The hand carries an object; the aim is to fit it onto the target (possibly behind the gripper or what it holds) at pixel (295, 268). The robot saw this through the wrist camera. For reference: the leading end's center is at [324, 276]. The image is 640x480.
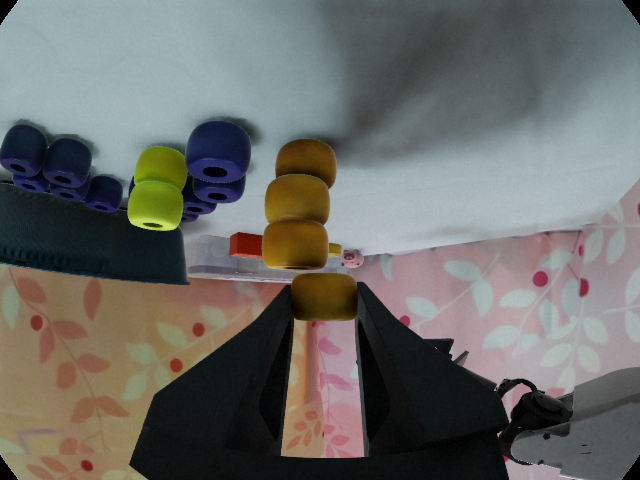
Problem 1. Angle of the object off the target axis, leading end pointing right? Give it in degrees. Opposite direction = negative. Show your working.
Leading end at [324, 276]
10 mm back along its center line: [324, 299]
If it were straight, that would be at [324, 299]
The difference has a component of 0.3 px left
At about 2.4 px/mm, that's 0.3 / 2.4 = 0.1 mm
Its back end leans asin(0.1 / 10) = 1° that way, so its leading end points right
=> 1

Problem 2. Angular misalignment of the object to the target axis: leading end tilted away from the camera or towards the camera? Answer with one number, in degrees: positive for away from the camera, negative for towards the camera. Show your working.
If it were straight, the object would be seen about 87° from end-on
It's seen about 83° from end-on
Its back end leans 87 - 83 = 4° towards the camera, so its leading end points away from the camera
=> 4

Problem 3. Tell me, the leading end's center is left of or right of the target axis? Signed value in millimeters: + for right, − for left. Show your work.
Leading end at [324, 276], target at [295, 268]
Gap along the axis ≈ 3.2 mm
Pushed straight on, it lands at [324, 268]
Its miss has a component of 29.5 px right
Scale that way ≈ 2.37 px/mm
Offset = 29.5 / 2.37 = 12.4 mm
=> 12.4
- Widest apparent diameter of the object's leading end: 61 px
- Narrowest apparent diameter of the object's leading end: 7 px
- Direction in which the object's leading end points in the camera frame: [0.01, -0.97, 0.25]
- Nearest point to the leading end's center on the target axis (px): [295, 276]
